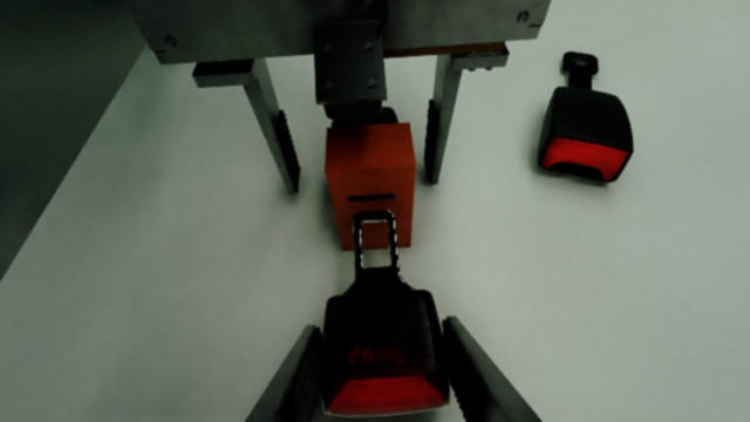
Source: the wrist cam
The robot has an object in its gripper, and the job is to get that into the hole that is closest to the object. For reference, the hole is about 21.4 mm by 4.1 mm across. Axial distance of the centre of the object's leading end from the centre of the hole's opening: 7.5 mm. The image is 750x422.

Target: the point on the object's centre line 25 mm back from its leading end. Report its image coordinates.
[376, 260]

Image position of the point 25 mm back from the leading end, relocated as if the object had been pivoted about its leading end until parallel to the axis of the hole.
[375, 256]

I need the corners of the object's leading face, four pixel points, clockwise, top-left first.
[354, 211], [391, 209], [391, 211], [354, 214]

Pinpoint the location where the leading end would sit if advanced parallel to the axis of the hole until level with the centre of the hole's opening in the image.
[372, 199]

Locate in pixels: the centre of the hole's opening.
[371, 197]

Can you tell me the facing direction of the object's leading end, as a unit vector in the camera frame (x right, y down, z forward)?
[-0.06, -0.91, 0.41]

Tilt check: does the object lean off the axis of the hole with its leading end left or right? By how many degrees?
0.8° left

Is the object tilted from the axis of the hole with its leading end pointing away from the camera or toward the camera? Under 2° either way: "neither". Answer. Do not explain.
Toward

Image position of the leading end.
[373, 211]
